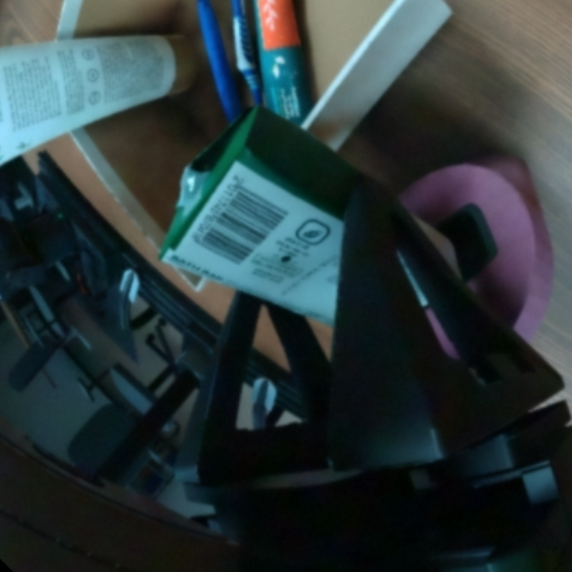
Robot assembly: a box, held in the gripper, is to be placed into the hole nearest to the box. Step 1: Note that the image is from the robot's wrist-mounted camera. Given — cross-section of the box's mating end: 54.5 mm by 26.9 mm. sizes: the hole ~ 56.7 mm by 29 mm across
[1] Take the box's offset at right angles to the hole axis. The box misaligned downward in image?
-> Yes
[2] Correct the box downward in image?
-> No
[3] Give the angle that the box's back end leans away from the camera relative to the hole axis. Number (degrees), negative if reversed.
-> -1
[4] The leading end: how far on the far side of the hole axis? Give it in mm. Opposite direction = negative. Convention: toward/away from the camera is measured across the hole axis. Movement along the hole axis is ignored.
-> 0.9
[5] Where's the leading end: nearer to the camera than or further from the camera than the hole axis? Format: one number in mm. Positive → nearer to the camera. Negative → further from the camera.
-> -0.9
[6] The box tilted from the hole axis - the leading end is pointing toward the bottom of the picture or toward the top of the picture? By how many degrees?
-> 4° down
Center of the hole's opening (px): (425, 269)
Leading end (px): (402, 290)
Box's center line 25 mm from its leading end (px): (356, 268)
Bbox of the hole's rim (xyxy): [377, 213, 487, 318]
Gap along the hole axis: 6.5 mm
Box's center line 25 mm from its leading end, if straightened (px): (353, 272)
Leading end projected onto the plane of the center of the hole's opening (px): (413, 294)
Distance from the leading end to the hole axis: 11.6 mm
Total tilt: 4°
